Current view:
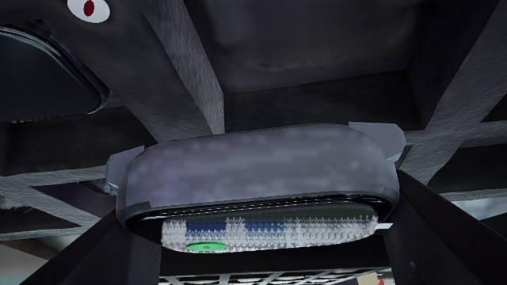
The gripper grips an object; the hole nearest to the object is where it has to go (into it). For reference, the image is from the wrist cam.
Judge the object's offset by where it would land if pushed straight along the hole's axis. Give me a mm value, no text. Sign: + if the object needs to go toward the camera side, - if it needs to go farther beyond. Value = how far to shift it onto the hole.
-2.9

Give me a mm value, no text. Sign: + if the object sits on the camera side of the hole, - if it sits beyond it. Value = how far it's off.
2.9

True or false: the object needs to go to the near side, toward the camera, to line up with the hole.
False

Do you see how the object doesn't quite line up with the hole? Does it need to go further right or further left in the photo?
It needs to go further right.
